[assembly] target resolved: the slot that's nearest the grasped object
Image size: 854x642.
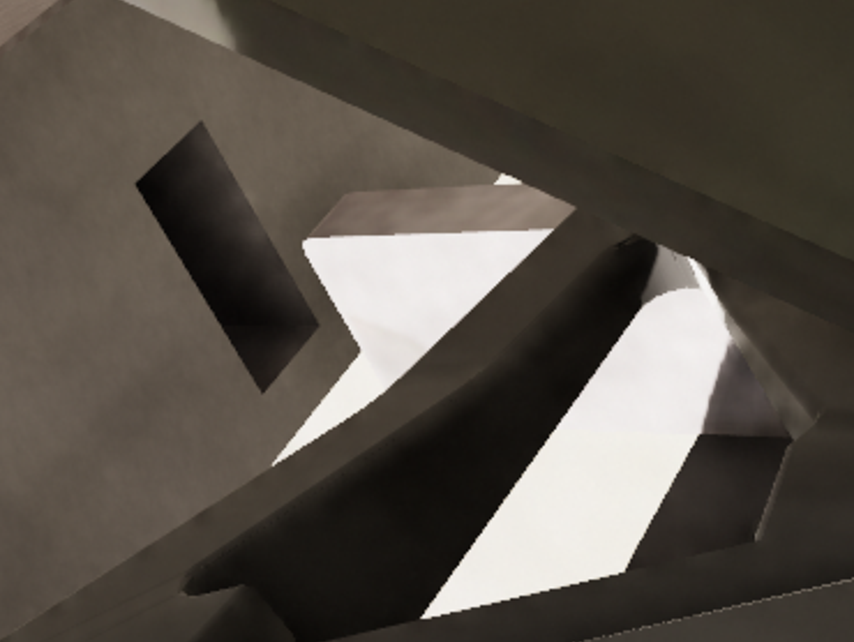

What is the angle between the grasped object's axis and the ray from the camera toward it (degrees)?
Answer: 46.9°
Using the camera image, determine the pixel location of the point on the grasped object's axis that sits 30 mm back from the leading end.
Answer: (616,308)
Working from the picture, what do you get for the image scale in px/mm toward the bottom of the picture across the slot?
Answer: 9.7
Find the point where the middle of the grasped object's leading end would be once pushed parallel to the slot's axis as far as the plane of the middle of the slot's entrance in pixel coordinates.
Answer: (248,311)
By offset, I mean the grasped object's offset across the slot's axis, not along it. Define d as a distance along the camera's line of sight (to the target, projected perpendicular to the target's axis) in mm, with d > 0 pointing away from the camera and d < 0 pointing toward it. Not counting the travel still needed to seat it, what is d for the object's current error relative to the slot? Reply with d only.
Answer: 2
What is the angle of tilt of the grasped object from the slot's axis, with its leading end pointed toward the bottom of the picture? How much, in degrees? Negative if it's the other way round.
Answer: -0.3
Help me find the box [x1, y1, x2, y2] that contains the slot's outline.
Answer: [134, 119, 320, 394]
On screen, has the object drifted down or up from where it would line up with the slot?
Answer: Down
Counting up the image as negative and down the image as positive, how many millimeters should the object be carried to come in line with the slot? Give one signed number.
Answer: -5 mm
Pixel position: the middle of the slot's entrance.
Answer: (232,258)
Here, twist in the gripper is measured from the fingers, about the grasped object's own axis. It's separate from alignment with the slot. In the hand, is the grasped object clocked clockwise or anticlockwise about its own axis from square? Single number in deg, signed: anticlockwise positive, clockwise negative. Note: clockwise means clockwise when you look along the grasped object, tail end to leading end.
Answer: 0.5
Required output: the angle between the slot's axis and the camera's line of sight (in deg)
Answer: 43.3°
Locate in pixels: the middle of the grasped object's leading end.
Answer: (371,309)
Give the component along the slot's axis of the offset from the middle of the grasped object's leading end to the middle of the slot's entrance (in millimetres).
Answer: 17 mm
